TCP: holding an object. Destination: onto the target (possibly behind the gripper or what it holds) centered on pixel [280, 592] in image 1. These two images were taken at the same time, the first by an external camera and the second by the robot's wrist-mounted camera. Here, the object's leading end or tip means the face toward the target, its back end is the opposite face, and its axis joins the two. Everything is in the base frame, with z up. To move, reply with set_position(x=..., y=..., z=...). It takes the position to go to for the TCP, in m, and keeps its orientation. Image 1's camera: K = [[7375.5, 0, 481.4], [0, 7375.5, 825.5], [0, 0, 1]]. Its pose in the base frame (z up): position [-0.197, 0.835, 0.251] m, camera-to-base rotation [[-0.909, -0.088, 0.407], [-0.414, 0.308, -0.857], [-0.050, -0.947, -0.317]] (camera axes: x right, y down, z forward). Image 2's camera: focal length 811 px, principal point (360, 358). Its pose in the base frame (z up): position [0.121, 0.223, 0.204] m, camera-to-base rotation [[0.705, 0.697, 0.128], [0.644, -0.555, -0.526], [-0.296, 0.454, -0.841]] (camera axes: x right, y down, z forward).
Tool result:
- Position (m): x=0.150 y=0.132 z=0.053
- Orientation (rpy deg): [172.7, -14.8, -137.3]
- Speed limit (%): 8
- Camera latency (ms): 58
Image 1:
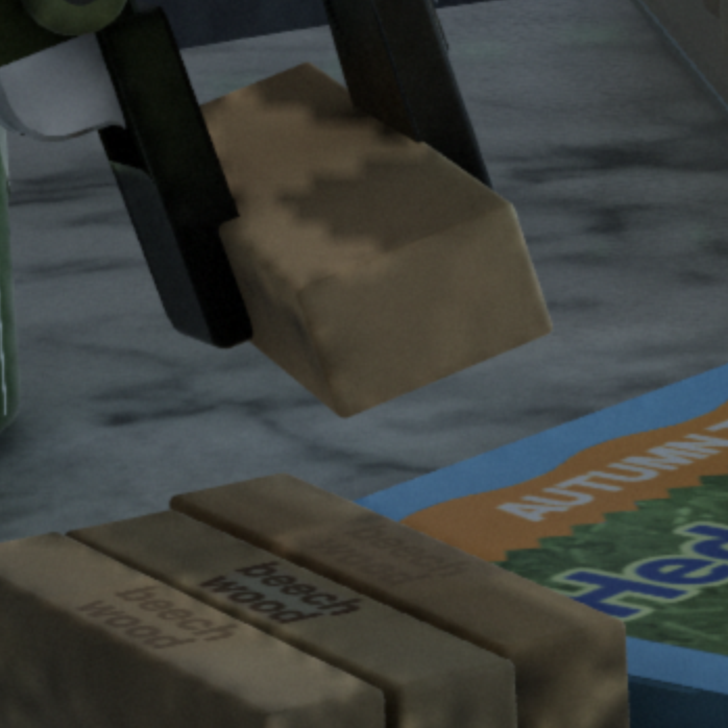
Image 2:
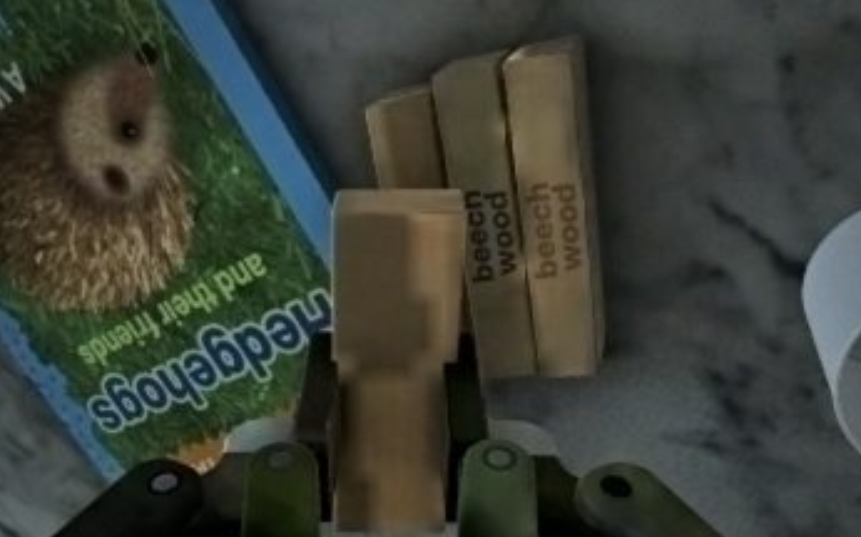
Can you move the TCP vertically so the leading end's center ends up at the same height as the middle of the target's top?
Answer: set_position(x=0.150, y=0.132, z=0.027)
